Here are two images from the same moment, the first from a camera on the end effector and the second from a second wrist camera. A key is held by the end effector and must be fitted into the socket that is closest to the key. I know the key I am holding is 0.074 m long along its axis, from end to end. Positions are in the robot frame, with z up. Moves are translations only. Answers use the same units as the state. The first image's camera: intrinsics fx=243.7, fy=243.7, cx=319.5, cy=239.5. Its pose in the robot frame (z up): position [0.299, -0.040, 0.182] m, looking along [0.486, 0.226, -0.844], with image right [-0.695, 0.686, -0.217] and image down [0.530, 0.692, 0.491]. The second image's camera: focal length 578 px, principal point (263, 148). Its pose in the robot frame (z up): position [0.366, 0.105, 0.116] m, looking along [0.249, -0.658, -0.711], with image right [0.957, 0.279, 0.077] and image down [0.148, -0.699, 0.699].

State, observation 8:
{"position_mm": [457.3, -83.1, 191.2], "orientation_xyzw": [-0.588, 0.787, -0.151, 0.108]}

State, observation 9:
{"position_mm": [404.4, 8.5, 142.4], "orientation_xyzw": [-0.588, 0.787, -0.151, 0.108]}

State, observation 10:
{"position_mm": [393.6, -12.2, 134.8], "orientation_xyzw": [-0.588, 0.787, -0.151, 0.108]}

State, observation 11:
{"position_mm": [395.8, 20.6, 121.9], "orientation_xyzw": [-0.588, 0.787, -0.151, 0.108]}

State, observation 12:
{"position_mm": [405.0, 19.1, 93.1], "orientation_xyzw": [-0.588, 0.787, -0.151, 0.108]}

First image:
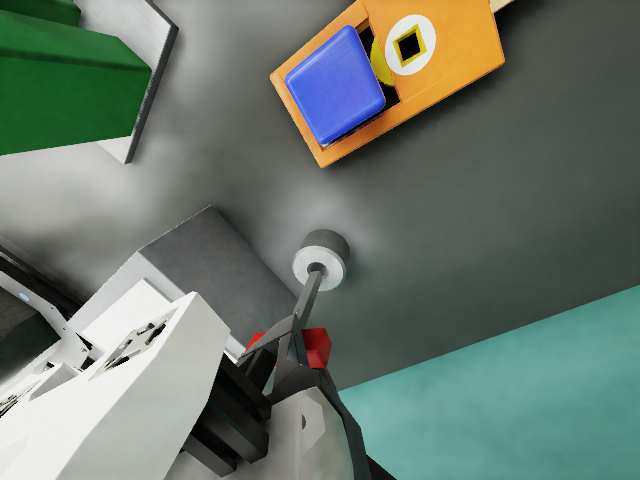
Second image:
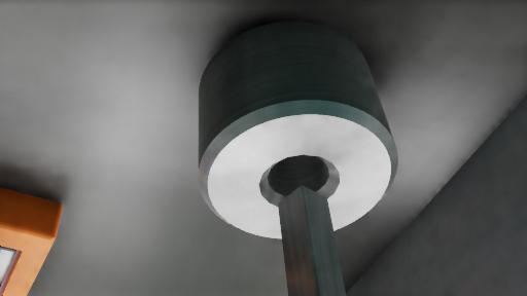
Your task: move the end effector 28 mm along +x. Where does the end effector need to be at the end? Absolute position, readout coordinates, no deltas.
[433.0, 19.1, 93.1]

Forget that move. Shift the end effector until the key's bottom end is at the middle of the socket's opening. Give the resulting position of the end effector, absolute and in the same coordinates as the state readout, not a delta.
[405.1, 18.9, 88.1]

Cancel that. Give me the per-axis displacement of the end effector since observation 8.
[-52.3, 102.2, -98.1]

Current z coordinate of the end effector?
93.1
